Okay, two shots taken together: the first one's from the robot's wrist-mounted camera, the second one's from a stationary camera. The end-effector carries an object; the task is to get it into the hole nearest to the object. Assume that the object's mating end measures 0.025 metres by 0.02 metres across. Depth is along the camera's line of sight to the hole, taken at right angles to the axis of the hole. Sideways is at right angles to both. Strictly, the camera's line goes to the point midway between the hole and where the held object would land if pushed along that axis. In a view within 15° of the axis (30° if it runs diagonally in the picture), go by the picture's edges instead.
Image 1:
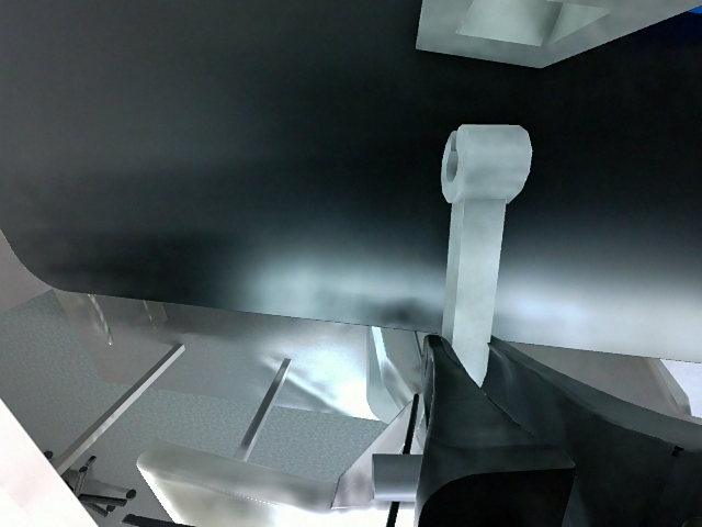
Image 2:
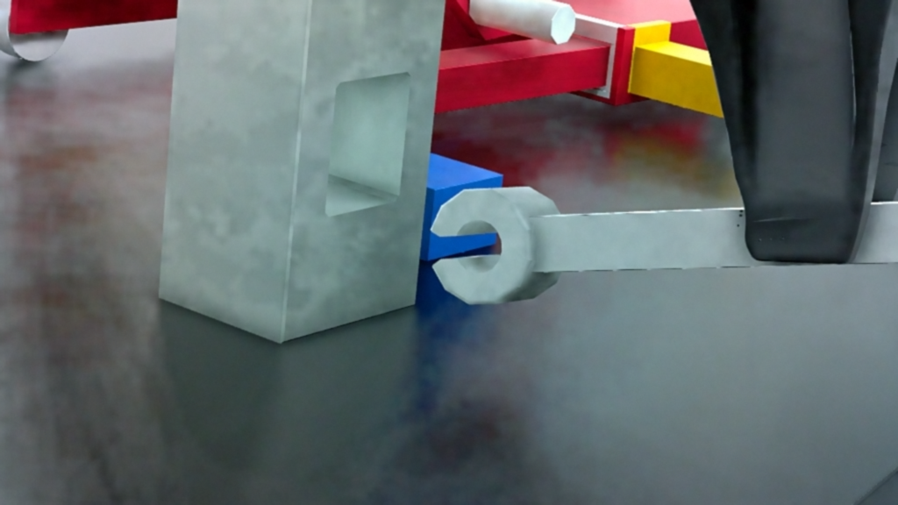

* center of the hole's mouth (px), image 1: (518, 24)
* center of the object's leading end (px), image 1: (484, 128)
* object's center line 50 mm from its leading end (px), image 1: (470, 273)
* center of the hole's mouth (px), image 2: (368, 143)
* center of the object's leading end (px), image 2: (451, 246)
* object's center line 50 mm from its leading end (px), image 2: (658, 239)
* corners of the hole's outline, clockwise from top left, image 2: (336, 83), (411, 71), (398, 200), (324, 217)
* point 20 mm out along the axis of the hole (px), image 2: (437, 164)
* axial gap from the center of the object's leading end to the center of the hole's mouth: 22.5 mm
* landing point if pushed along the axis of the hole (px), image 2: (374, 221)
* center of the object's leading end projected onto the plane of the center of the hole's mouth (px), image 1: (512, 45)
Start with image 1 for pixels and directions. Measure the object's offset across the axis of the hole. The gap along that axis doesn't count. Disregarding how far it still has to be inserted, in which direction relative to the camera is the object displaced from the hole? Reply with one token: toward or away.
away
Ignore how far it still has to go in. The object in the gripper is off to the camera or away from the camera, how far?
Away from the camera, 19.7 mm.
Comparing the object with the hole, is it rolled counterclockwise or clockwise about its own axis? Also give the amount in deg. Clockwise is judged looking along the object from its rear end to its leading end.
clockwise, 8.0°
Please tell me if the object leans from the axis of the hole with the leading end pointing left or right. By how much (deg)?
left, 13.6°
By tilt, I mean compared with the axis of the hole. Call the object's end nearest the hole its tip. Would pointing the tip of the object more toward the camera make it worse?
No
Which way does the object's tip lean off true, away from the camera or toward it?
Away
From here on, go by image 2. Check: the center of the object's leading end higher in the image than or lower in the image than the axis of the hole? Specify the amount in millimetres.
lower, 16.4 mm
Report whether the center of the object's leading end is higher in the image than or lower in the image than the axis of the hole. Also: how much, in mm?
lower, 16.4 mm
